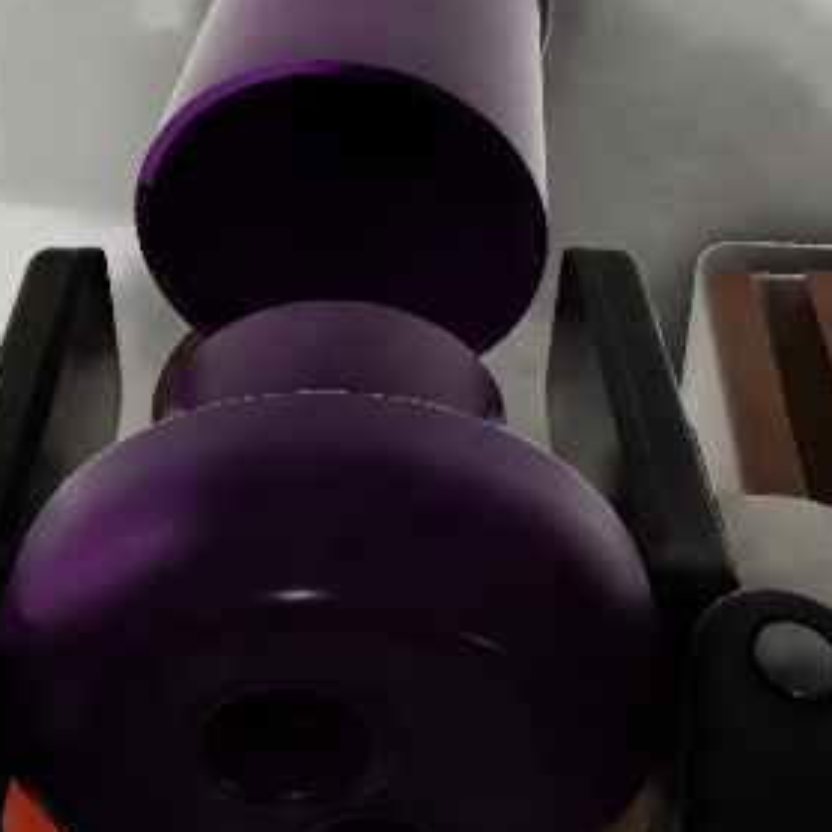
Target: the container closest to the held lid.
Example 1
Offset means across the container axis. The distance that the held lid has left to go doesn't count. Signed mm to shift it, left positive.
3 mm

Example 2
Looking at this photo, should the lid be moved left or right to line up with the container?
It should be moved left.

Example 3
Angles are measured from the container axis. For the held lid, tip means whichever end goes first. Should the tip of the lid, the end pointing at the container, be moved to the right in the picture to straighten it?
Yes
